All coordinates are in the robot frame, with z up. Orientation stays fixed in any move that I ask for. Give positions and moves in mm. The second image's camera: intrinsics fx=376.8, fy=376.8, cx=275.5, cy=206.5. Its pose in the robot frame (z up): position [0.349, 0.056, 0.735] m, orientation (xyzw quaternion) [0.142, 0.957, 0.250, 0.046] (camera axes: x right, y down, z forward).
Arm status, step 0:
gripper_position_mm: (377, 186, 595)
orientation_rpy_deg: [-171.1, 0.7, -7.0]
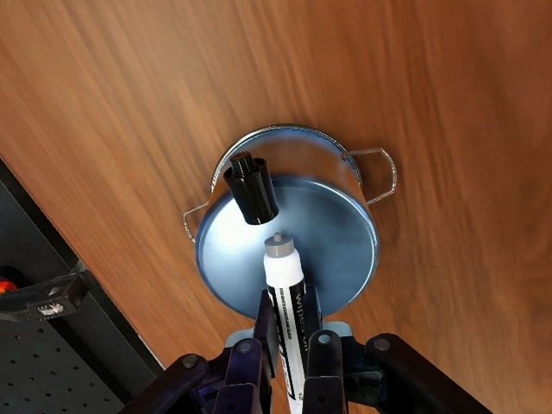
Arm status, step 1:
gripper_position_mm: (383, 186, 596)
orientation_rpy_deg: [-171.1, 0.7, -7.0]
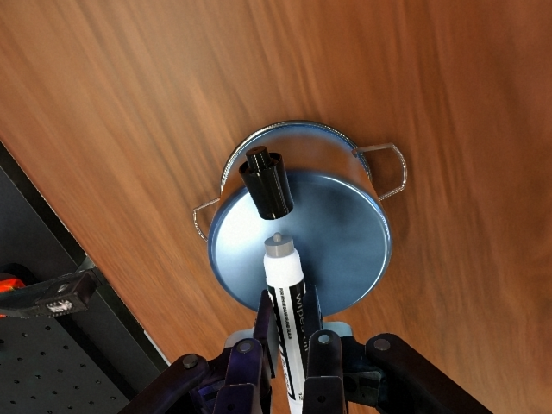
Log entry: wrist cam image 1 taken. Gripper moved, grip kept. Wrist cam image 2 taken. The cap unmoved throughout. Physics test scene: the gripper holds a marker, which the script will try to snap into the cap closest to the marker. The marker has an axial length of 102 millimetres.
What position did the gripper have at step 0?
(377, 186, 595)

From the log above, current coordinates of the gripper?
(383, 186, 596)

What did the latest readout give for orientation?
[-171.1, 0.7, -7.0]

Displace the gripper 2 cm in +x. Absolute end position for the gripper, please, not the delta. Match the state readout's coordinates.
(403, 186, 596)

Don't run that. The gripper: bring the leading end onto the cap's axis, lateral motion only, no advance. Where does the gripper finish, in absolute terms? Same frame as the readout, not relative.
(379, 186, 597)
